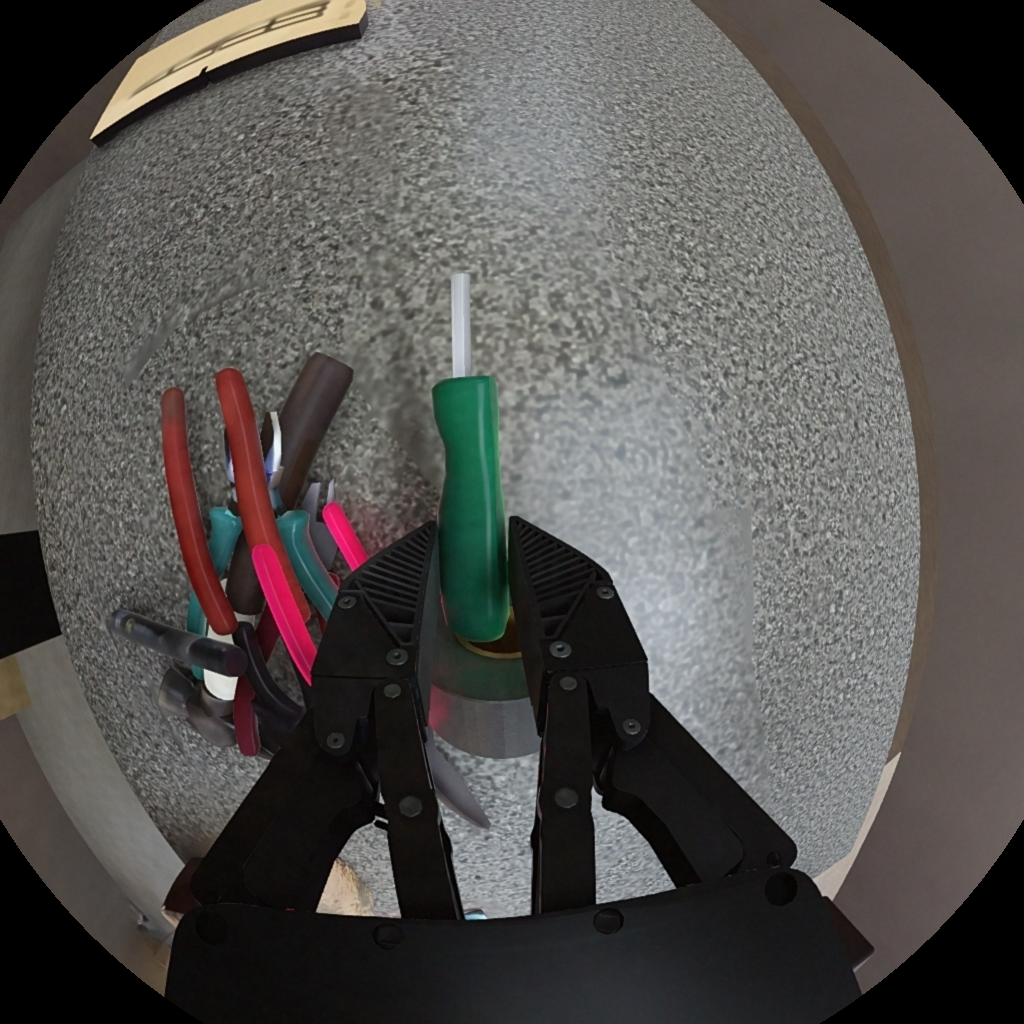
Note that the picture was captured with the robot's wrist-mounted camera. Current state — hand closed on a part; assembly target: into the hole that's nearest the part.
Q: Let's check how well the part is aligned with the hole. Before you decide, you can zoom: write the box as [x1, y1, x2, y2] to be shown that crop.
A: [380, 430, 690, 740]
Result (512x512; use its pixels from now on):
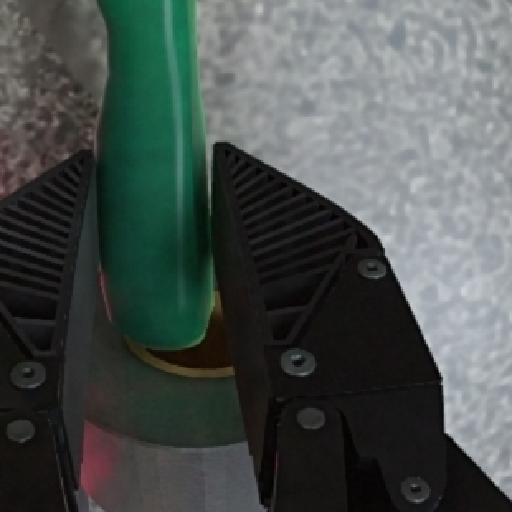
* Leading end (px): [167, 338]
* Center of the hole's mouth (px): [197, 330]
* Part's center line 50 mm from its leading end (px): [153, 131]
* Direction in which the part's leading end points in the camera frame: [0.04, 0.97, 0.25]
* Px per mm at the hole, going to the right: 4.2
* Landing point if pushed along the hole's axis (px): [168, 344]
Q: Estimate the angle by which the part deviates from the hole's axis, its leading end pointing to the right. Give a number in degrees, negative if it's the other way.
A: +1
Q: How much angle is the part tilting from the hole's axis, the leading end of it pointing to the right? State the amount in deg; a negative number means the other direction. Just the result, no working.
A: +1
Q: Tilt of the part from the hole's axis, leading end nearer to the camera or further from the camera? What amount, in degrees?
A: Nearer, 12°
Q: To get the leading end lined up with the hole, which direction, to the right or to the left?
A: Right
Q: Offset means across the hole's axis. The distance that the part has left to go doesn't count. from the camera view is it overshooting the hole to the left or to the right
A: to the left
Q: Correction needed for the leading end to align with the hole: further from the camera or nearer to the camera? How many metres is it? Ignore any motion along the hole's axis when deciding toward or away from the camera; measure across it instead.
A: Further, 0.004 m
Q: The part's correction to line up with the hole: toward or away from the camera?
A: Away
